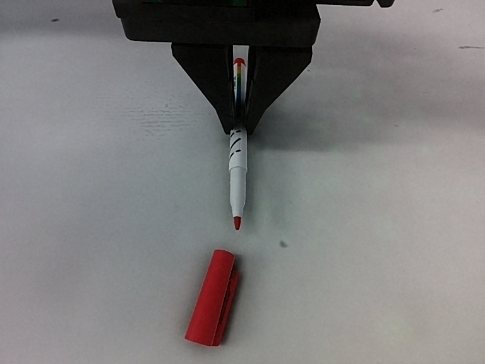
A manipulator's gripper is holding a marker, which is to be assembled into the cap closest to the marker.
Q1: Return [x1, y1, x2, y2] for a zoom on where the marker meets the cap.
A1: [170, 170, 290, 290]
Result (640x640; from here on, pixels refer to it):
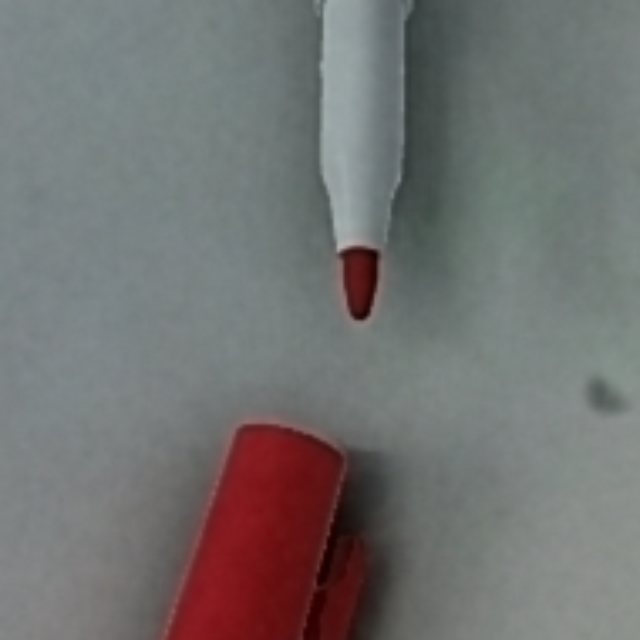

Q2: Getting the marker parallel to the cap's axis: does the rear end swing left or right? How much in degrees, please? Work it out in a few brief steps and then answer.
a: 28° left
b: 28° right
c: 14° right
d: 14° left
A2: Leading end at (359, 320)
30 mm back along its center line: (363, 49)
If it were straight, that would be at (436, 55)
The difference has a component of 72.2 px left
At about 9.68 px/mm, that's 72.2 / 9.68 = 7.5 mm
Its rear end leans asin(7.5 / 30) = 14° that way, so its leading end points right
Final answer: c

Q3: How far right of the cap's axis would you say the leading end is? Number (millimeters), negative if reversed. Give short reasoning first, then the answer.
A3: Leading end at (359, 320), cap at (291, 445)
Gap along the axis ≈ 10.7 mm
Pushed straight in, it lands at (328, 429)
Its miss has a component of 30.9 px right
Scale that way ≈ 10.96 px/mm
Offset = 30.9 / 10.96 = 2.8 mm
Final answer: 2.8

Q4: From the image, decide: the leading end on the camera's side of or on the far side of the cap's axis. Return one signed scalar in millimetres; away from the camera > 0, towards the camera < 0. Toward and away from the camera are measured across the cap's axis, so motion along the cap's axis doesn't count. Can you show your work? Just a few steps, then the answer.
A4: Leading end at (359, 320), cap at (291, 445)
Gap along the axis ≈ 10.7 mm
Pushed straight in, it lands at (328, 429)
Its miss has a component of 25.7 px towards the camera
Scale that way ≈ 3.2 px/mm
Offset = 25.7 / 3.2 = 8.0 mm
Final answer: -8.0
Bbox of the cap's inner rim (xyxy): [243, 425, 339, 465]
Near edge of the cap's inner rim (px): (295, 431)
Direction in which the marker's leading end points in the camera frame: [0.00, 0.84, -0.54]
